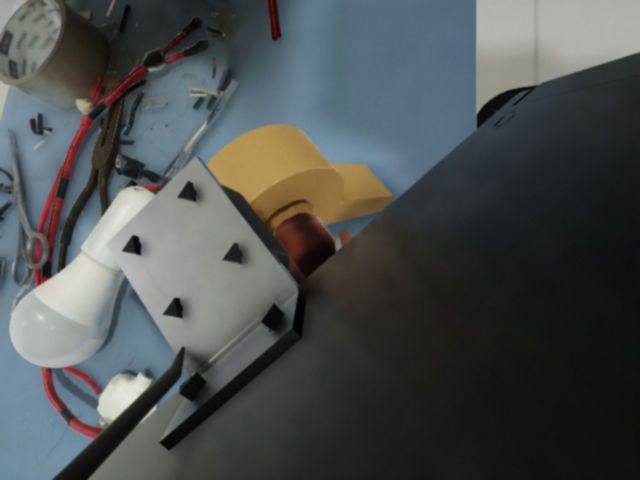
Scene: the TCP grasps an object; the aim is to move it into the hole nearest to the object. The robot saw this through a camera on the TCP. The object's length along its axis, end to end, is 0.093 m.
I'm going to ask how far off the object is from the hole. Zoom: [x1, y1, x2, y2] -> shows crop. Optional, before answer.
[220, 170, 340, 290]
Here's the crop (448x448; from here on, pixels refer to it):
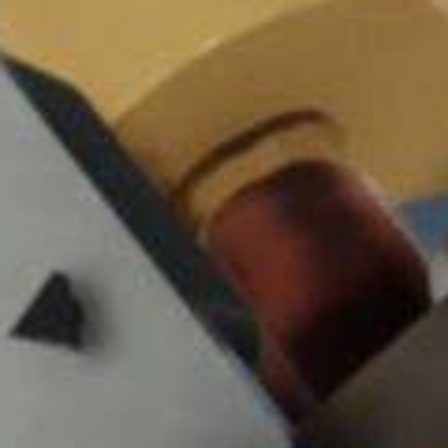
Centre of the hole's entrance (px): (250, 194)
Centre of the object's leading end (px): (265, 217)
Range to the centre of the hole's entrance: 19.5 cm

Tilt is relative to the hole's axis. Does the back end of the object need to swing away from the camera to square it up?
Yes

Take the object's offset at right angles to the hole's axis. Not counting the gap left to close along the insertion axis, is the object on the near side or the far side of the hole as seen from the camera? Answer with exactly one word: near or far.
near

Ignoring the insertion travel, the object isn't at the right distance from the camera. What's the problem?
It's too close to the camera.
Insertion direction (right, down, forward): [-0.56, -0.73, 0.39]
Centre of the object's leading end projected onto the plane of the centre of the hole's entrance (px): (236, 178)
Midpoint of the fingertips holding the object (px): (397, 396)
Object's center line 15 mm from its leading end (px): (330, 308)
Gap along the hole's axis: 6.6 mm

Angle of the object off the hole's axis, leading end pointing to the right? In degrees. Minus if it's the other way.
1
